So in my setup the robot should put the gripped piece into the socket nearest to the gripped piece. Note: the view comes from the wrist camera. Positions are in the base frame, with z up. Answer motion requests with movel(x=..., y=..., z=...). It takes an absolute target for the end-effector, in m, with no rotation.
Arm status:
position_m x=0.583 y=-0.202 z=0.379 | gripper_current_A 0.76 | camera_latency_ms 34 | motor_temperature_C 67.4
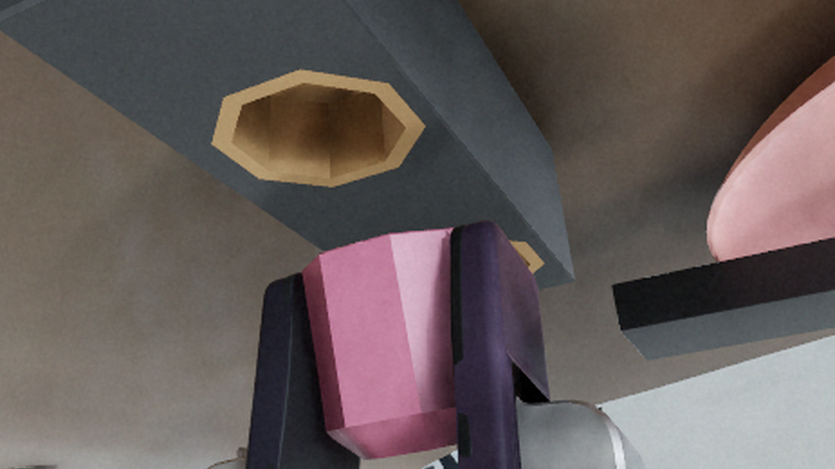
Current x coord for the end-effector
0.583
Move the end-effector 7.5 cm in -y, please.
movel(x=0.583, y=-0.277, z=0.379)
